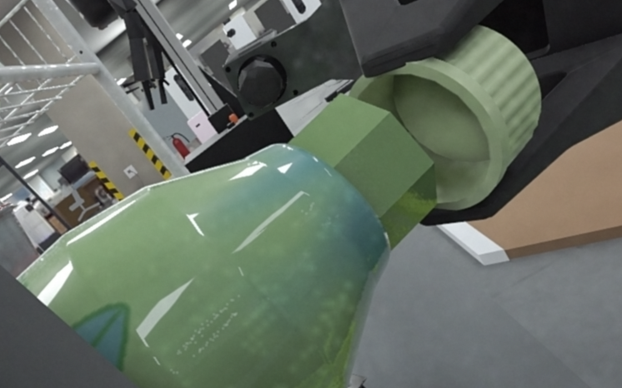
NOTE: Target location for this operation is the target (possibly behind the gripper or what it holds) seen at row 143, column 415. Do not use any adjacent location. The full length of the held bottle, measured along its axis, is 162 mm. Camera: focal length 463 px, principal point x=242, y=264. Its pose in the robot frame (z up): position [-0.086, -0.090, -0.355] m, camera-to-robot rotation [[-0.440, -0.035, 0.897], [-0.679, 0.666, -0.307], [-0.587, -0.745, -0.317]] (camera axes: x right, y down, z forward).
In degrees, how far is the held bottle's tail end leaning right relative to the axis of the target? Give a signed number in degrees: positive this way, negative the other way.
-1
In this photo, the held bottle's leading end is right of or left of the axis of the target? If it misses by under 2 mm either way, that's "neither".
left
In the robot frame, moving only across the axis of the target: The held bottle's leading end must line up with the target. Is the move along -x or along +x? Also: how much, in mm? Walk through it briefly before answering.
Move right ≈ 3.5 mm, along [-0.40, -0.01, -0.92]
Move farther from the camera ≈ 2.0 mm, along [0.92, 0.00, -0.40]
x: 3.5 × -0.4 + 2.0 × 0.92 = 0.4 mm
Final answer: +x, 0.4 mm
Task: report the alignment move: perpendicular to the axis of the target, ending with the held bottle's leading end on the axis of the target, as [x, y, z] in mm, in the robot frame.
[0.5, 0.0, -4.0]
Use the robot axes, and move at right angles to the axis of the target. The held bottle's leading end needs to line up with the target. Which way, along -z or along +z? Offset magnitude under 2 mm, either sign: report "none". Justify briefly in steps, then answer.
Move right ≈ 3.5 mm, along [-0.40, -0.01, -0.92]
Move farther from the camera ≈ 2.0 mm, along [0.92, 0.00, -0.40]
z: 3.5 × -0.92 + 2.0 × -0.4 = -4.0 mm
Final answer: -z
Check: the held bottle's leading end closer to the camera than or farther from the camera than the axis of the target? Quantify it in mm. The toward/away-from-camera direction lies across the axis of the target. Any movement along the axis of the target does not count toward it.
closer, 2.0 mm
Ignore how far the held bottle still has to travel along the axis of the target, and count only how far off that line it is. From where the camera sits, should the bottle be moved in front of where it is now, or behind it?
behind
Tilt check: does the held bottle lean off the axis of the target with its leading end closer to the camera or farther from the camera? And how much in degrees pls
closer, 12°
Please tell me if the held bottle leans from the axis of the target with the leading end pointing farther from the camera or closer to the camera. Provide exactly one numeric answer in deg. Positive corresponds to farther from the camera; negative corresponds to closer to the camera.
-12
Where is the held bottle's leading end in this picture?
x=376, y=155
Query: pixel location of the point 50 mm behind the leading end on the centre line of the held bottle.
x=175, y=357
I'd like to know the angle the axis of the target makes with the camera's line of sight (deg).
48°
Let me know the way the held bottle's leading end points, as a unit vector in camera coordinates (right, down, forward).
[0.71, -0.70, 0.11]
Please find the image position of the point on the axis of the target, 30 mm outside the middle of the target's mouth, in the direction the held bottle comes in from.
x=315, y=248
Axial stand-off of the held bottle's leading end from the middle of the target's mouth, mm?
9.6 mm
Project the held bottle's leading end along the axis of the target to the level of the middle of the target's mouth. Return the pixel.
x=406, y=124
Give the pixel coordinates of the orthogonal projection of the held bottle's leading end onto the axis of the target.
x=385, y=174
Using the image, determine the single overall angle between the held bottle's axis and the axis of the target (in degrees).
12°
